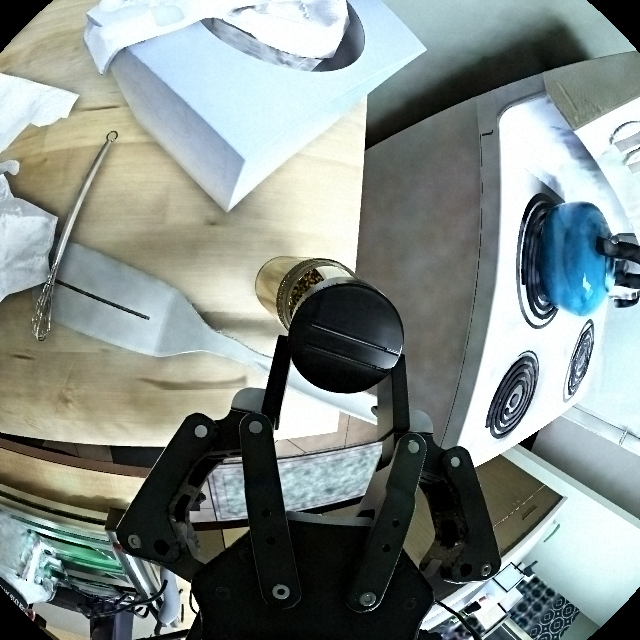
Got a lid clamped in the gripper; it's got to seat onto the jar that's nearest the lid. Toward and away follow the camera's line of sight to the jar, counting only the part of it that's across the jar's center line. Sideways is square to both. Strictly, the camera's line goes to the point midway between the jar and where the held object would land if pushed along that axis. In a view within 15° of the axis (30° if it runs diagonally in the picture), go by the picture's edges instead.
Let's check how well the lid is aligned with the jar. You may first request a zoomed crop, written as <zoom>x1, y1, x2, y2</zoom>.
<zoom>210, 250, 420, 460</zoom>
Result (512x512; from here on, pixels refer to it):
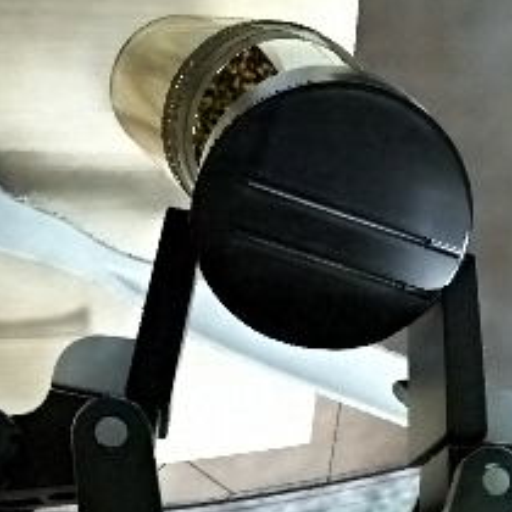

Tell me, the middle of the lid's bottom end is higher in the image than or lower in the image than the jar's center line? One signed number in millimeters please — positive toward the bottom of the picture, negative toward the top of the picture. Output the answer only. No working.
6.5

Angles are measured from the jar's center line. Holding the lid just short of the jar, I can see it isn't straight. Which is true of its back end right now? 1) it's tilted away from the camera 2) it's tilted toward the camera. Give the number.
2

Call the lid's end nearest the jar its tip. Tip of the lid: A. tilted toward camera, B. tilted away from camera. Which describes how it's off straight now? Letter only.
B

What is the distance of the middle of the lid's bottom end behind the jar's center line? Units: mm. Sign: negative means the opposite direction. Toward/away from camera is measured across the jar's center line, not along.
6.5

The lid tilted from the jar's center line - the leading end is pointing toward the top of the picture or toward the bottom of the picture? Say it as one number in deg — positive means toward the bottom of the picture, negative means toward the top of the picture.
-12
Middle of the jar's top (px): (288, 135)
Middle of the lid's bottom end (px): (324, 190)
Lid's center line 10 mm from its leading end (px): (329, 207)
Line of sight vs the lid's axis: 18°
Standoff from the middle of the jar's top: 12.6 mm
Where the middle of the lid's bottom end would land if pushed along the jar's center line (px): (298, 175)
